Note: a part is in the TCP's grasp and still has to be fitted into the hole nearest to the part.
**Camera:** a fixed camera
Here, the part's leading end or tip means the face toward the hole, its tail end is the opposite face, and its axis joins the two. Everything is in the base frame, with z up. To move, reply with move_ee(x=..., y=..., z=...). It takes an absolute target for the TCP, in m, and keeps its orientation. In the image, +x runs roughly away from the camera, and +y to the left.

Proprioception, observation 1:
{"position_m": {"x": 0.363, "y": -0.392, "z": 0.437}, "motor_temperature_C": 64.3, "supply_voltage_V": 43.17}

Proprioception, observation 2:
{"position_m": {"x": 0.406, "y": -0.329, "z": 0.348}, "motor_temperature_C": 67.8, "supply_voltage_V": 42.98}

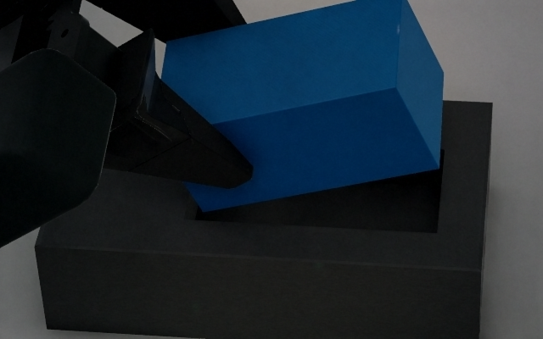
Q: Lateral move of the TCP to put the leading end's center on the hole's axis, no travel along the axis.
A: move_ee(x=0.408, y=-0.326, z=0.348)
